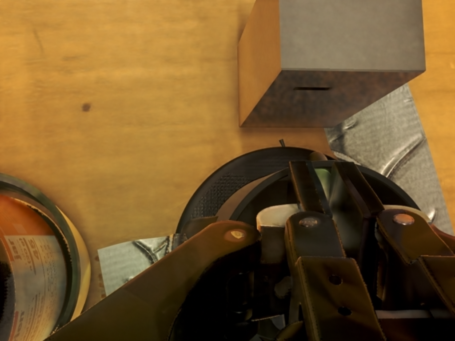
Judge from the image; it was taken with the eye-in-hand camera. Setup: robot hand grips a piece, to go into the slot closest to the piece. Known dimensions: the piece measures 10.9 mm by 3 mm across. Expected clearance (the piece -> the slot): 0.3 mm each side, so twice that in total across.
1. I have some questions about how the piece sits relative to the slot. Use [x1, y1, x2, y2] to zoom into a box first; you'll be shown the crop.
[230, 40, 390, 200]
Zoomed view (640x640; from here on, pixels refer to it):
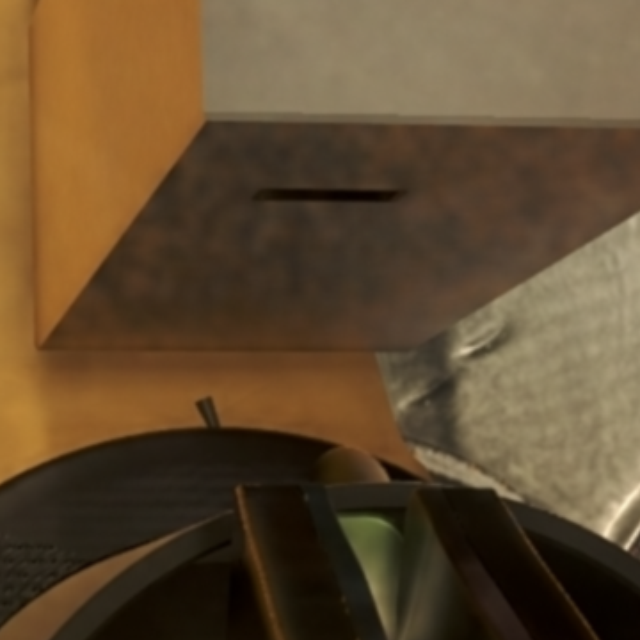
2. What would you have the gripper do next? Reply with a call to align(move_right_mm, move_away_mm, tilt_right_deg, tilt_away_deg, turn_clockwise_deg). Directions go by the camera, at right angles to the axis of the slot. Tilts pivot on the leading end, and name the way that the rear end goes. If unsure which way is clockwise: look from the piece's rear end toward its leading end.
align(-0.5, 3.4, 0, 0, 14)
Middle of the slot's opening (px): (329, 195)
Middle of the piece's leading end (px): (346, 513)
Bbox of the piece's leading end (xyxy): [289, 510, 403, 516]
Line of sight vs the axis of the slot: 75°
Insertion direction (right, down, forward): [-0.02, -0.99, 0.11]
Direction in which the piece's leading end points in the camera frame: [-0.01, -0.99, 0.10]
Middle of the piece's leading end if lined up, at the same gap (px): (340, 518)
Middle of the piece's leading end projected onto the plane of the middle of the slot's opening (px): (334, 184)
